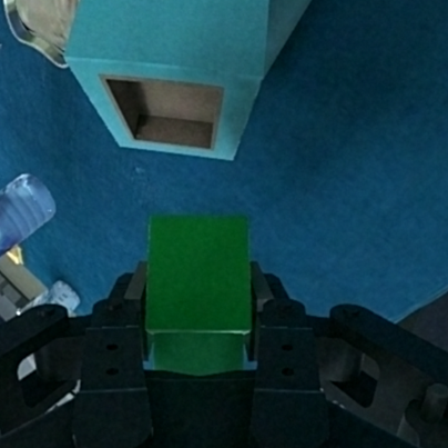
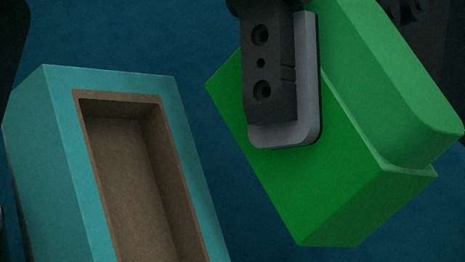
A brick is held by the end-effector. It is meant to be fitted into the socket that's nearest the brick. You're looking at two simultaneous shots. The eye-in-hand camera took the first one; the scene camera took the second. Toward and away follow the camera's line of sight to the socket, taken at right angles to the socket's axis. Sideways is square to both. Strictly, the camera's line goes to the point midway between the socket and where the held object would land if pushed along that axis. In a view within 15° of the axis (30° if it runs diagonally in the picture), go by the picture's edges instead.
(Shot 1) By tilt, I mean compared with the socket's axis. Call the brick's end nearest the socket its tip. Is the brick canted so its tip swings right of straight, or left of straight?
Left

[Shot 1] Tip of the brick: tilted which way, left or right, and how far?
6° to the left

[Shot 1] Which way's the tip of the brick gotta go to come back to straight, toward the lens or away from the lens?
Toward

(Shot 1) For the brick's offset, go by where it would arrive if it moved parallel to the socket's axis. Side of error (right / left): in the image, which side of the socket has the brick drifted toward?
Right

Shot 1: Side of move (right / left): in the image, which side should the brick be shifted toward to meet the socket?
Left

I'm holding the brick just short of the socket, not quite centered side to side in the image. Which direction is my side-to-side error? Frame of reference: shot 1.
Rightward.

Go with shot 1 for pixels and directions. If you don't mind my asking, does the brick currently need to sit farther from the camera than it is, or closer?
closer

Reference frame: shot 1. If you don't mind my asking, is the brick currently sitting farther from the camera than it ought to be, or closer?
farther

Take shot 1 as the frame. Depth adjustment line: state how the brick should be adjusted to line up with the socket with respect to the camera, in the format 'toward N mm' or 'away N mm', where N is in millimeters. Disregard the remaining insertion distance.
toward 10.1 mm
